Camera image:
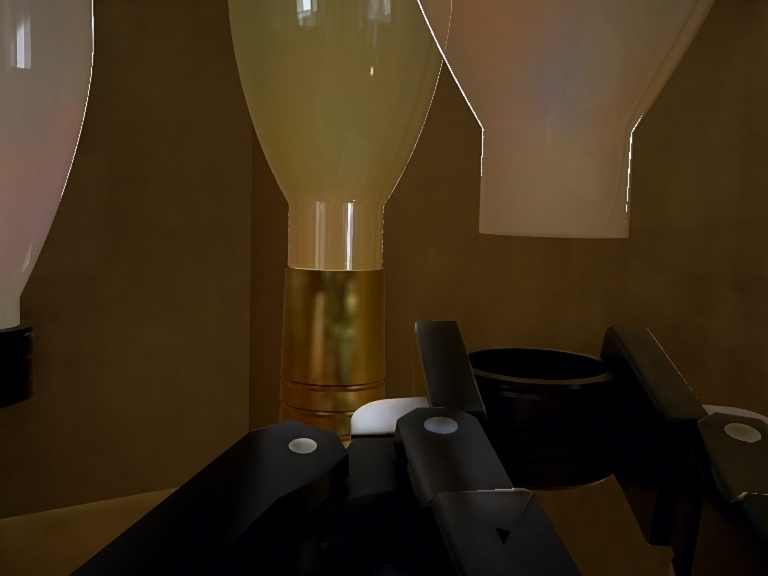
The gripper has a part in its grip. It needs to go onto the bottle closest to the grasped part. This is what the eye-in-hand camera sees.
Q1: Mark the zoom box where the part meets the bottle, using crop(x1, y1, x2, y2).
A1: crop(350, 90, 740, 480)
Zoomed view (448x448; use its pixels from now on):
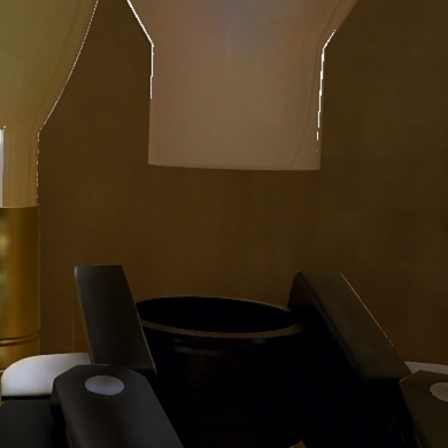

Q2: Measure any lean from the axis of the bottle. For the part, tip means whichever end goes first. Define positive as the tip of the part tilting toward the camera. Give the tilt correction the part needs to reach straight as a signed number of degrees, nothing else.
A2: -2

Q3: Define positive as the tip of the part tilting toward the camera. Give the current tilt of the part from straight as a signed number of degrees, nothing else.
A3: 2

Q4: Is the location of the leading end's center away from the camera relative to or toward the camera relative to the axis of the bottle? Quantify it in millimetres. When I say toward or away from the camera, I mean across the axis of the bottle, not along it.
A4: Can't tell exactly from this view: somewhere between 7.0 mm toward and 14.0 mm away. I'd look again from closer, or from another side.

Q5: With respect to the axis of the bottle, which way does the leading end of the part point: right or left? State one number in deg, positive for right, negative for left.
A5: 1

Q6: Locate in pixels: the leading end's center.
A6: [212, 313]

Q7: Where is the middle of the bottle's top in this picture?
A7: [232, 166]

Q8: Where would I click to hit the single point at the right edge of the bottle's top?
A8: [320, 169]

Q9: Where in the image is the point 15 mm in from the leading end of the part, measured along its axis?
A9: [207, 408]

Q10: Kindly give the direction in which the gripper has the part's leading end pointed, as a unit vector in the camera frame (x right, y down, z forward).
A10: [0.03, -0.99, -0.14]

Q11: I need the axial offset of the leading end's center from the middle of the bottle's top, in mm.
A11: 22.5 mm

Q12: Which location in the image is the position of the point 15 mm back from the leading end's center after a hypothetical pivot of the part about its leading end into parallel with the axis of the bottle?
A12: [208, 409]

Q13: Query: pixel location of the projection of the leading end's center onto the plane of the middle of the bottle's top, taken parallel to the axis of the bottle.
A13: [218, 165]

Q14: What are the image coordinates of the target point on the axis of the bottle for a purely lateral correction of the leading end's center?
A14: [226, 315]
